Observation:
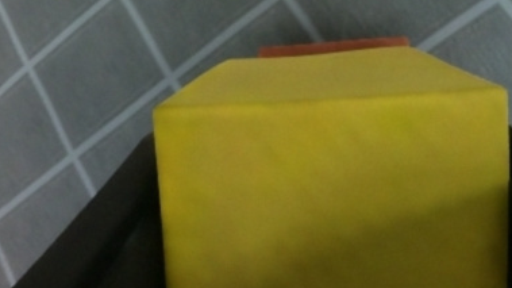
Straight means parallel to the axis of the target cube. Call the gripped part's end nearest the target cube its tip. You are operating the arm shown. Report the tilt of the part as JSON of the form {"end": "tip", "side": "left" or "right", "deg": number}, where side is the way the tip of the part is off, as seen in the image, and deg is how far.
{"end": "tip", "side": "left", "deg": 13}
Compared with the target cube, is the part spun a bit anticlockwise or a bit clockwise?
clockwise
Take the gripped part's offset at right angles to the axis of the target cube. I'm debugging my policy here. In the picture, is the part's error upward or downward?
Downward
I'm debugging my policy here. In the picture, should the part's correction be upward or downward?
Upward
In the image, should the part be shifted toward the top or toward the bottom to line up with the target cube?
Toward the top
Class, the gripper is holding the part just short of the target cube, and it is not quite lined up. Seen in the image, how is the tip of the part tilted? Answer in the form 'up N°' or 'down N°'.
up 8°
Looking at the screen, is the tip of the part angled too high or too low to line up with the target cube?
Too high
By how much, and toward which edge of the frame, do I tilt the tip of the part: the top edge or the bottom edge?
8° toward the bottom edge
